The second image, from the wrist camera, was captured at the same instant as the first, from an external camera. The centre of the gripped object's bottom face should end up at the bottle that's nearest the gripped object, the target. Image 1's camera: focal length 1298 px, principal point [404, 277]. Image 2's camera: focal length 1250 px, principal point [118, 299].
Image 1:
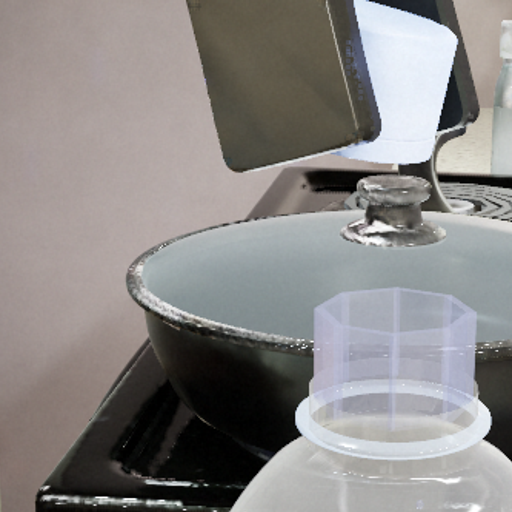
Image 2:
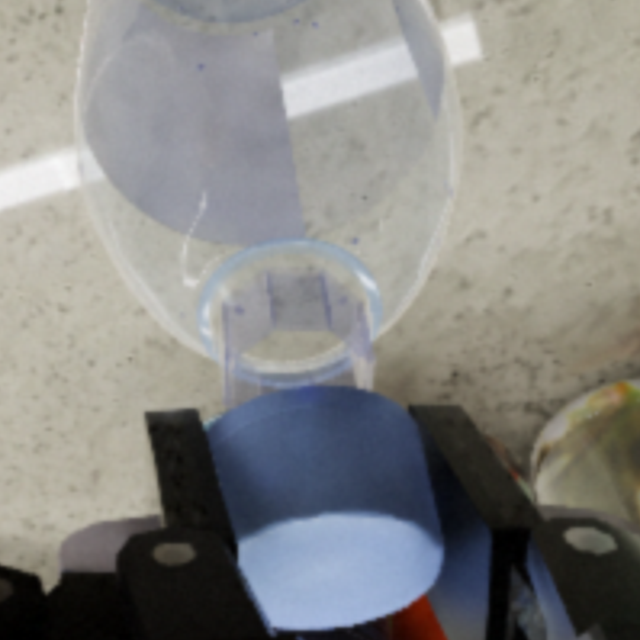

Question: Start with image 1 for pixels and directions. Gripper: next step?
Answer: Swing the gripped object's back end 12° to the left and 2° further from the camera, pivoting on its leading end. Move the gripped object 9.8 mm to the right and 2.6 mm nearer to the camera. Then slide it straight on.
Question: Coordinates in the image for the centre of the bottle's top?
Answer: [395, 310]
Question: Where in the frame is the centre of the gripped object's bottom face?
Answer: [333, 132]
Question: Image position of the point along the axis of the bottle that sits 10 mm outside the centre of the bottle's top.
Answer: [396, 247]
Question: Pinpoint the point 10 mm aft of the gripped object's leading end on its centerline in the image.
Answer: [348, 67]
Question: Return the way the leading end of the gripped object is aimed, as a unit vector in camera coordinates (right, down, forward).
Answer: [-0.24, 0.93, 0.30]
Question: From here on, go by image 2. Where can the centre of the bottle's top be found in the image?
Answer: [297, 382]
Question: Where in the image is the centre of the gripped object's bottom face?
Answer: [306, 453]
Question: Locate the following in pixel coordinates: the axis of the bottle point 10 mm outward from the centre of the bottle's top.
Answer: [303, 425]
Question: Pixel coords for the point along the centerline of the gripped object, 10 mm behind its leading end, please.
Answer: [317, 517]
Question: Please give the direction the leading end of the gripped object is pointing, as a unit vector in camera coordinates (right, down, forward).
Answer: [-0.03, -0.74, 0.67]
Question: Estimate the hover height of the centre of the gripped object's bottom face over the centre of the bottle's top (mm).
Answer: 26.8
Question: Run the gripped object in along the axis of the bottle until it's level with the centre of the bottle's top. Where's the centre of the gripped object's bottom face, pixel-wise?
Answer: [290, 331]
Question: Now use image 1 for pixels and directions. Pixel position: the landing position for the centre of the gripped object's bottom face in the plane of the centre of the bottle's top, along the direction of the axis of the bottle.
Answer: [331, 304]
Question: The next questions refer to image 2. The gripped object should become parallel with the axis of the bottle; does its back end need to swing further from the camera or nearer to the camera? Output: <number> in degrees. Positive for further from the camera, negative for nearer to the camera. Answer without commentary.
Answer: -13
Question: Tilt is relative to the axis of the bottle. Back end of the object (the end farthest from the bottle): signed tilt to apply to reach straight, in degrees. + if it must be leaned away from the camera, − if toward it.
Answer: -13°
